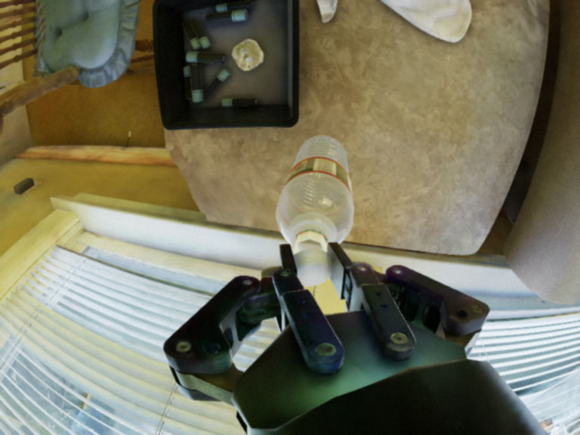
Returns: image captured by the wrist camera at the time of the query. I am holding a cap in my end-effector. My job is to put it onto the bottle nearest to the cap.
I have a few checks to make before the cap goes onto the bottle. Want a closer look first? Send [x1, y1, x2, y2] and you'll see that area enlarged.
[260, 200, 360, 300]
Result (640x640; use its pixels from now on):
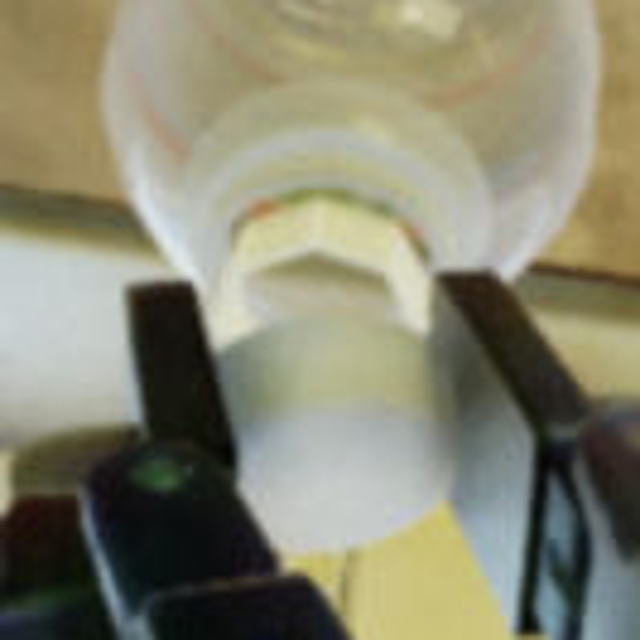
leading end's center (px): (315, 399)
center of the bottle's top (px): (319, 327)
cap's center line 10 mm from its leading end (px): (329, 480)
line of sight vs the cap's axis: 54°
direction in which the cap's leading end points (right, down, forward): [-0.09, -0.69, 0.72]
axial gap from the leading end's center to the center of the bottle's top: 7.3 mm
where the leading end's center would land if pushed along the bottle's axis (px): (322, 353)
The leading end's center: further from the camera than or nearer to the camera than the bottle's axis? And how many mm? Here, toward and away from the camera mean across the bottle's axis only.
further, 3.5 mm
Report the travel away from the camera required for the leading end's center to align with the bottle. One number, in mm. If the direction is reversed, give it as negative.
-3.5
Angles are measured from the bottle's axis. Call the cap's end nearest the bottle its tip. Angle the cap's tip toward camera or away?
away
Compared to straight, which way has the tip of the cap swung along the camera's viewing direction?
Toward the camera
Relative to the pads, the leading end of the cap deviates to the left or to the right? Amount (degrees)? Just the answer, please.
right, 1°
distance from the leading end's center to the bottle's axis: 3.6 mm
